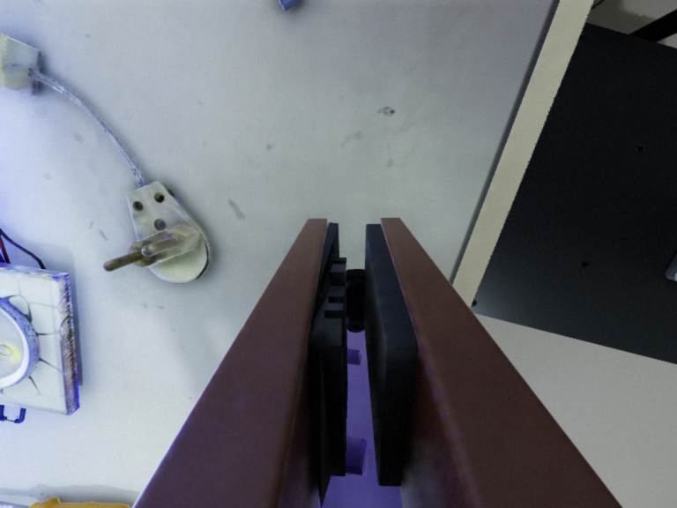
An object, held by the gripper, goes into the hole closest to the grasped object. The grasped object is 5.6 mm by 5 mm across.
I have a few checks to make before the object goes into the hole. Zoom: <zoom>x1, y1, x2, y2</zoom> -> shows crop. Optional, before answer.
<zoom>230, 128, 610, 508</zoom>
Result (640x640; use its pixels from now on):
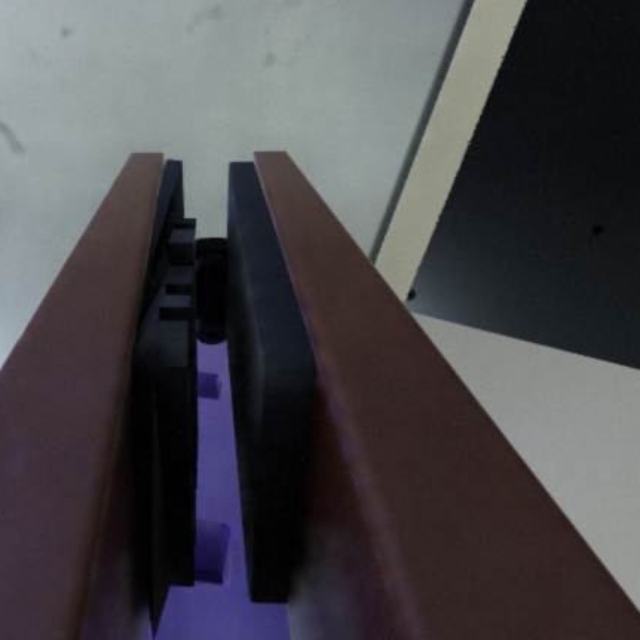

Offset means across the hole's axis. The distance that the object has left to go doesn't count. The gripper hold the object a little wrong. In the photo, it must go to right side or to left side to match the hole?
Right side

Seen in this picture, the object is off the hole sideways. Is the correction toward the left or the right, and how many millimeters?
Toward the right, 2.9 mm

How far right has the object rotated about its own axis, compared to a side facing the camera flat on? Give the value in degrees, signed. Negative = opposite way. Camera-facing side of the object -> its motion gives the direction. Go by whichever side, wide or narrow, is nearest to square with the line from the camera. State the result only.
3.7

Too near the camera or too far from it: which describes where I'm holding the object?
Too far from it.

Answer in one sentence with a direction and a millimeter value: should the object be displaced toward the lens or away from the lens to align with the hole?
It should be displaced 5.2 mm toward the lens.

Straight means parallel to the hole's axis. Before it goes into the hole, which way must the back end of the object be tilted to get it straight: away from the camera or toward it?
The back end must be tilted 24.9° away from the camera.

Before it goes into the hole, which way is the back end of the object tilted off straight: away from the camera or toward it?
The back end is tilted 24.9° toward the camera.

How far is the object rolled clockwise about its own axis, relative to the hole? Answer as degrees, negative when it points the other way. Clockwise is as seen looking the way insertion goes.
-3.7

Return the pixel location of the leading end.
(211, 332)

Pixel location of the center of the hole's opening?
(197, 548)

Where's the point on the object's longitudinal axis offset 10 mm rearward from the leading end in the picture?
(212, 286)

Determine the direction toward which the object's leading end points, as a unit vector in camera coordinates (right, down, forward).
[0.02, 0.78, 0.62]

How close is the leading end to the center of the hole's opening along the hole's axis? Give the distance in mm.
34.8 mm
